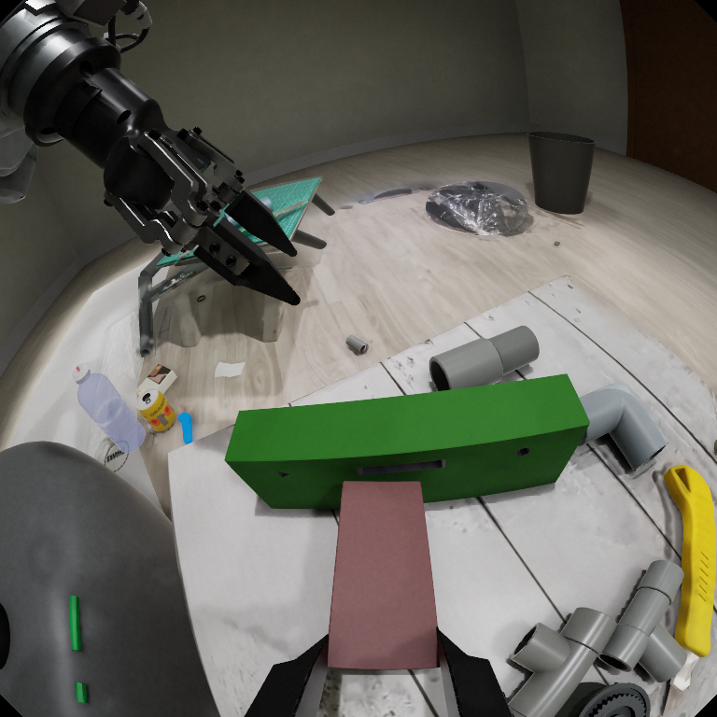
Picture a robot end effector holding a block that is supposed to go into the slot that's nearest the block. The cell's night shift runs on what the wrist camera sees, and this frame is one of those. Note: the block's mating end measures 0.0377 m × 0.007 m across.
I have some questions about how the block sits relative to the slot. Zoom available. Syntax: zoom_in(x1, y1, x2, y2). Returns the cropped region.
zoom_in(200, 377, 540, 717)
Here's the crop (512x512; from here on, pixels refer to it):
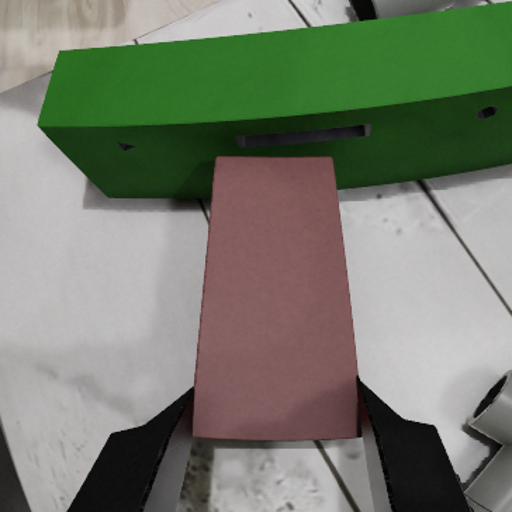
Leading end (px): (273, 161)

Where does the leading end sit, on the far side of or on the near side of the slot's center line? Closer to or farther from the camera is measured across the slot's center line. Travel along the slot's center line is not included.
Far side

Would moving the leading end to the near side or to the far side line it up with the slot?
Near side
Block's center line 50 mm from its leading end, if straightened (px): (274, 320)

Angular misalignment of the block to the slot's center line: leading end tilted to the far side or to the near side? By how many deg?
Far side, 5 deg

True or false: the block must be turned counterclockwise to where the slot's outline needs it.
True

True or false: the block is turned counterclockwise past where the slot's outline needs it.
False
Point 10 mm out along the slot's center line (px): (304, 166)

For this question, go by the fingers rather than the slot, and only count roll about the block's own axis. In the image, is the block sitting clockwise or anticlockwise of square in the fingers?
clockwise

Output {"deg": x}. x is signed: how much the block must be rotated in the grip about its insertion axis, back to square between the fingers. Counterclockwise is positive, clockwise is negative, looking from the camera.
{"deg": 7}
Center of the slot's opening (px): (303, 137)
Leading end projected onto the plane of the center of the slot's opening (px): (273, 145)
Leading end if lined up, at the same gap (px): (304, 153)
